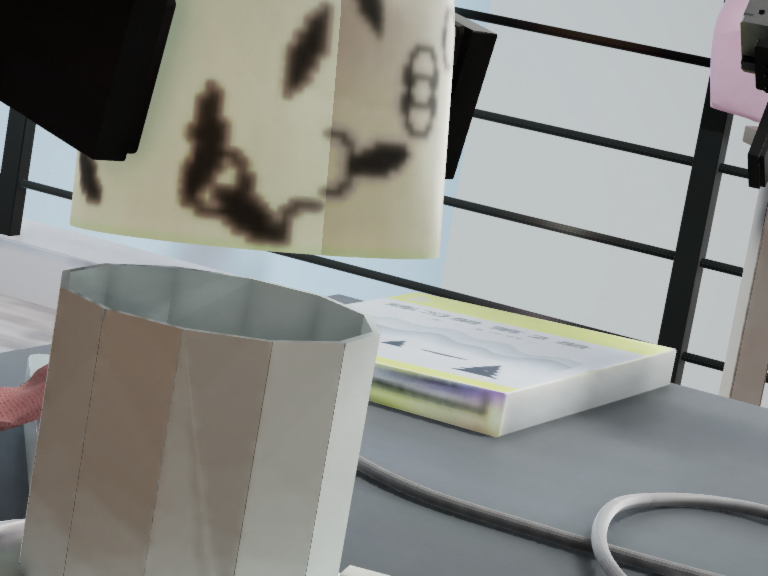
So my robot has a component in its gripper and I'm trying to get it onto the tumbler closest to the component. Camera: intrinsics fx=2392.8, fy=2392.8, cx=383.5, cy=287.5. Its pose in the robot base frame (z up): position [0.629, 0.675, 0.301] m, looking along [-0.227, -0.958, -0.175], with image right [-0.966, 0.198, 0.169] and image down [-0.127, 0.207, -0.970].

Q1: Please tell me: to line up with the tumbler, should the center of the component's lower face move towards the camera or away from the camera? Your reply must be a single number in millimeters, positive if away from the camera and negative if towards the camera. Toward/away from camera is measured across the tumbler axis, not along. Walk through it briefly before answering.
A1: Bottom at [255, 239], tumbler at [220, 301]
Gap along the axis ≈ 12.6 mm
Pushed straight on, it lands at [244, 308]
Its miss has a component of 3.2 px towards the camera
Scale that way ≈ 1.08 px/mm
Offset = 3.2 / 1.08 = 3.0 mm
Answer: 3.0

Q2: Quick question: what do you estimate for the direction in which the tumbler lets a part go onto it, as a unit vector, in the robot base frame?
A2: [0.00, 0.00, -1.00]

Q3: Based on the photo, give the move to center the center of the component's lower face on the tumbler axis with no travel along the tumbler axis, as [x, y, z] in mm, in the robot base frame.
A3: [3.8, -3.7, 0.0]

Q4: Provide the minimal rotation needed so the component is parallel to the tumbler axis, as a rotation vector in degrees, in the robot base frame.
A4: [-7, -3, 0]

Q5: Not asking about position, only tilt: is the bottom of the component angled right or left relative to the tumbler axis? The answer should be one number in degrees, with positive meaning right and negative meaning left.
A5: 4

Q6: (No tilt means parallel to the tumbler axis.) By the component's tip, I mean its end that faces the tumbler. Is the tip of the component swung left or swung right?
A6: It's swung right.

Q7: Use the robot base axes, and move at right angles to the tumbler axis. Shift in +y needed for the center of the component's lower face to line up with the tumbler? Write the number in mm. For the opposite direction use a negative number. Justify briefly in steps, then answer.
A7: Move right ≈ -4.4 mm, along [-0.99, 0.17, 0.00]
Move away from the camera ≈ 3.0 mm, along [-0.17, -0.99, 0.00]
y: -4.4 × 0.17 + 3.0 × -0.99 = -3.7 mm
Answer: -3.7

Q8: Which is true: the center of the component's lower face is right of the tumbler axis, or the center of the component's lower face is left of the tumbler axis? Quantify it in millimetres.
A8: right, 4.4 mm

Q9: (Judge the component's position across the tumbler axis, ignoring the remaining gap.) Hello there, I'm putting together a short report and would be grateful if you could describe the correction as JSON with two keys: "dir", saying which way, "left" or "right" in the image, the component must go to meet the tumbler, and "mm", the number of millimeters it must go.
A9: {"dir": "left", "mm": 4.4}

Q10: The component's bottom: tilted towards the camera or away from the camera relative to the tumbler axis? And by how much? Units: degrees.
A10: towards, 7 degrees
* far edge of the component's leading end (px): [257, 231]
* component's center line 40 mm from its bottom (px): [275, 12]
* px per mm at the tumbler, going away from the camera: 1.1
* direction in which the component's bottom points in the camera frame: [-0.09, 0.99, 0.07]
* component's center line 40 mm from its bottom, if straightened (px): [292, 15]
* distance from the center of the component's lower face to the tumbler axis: 5.3 mm
